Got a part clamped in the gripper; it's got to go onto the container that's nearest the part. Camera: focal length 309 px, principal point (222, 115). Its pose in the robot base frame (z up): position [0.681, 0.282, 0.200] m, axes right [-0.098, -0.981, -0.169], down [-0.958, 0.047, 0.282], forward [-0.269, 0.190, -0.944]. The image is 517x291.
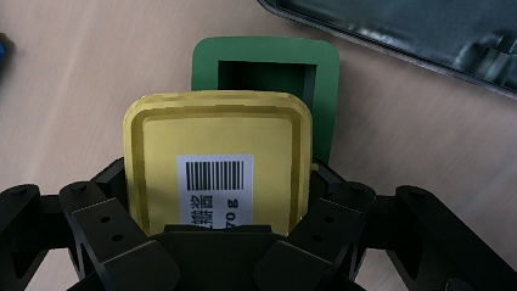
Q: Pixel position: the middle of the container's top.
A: (259, 125)
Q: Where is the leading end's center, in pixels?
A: (222, 194)
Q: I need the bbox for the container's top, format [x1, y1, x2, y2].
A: [188, 35, 344, 207]
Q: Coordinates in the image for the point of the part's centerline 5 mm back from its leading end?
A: (222, 201)
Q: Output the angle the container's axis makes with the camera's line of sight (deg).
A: 18°
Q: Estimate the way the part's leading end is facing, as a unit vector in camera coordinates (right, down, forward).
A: [-0.02, -0.28, 0.96]
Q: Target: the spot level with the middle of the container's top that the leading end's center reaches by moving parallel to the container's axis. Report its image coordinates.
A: (233, 162)
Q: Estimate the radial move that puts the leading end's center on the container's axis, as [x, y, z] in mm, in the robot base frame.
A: [19.6, -15.0, 0.0]
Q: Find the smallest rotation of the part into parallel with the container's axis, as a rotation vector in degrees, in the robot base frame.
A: [-11, 1, 0]
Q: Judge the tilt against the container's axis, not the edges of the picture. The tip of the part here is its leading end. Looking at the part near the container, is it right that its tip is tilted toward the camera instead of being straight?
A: No
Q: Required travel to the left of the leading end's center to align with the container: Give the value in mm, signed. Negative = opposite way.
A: -8.2
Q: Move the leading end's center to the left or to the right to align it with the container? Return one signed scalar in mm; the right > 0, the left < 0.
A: 8.2
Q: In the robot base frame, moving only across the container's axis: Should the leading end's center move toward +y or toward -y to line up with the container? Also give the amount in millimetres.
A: -y, 15.0 mm
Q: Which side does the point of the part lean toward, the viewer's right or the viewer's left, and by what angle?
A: The viewer's left, 10°
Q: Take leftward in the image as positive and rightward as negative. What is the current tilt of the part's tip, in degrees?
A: 10°
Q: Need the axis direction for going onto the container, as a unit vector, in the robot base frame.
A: [0.00, 0.00, -1.00]
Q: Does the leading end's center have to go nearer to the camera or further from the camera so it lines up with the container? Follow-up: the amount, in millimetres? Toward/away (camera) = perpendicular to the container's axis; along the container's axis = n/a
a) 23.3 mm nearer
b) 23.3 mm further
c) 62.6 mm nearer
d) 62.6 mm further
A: a
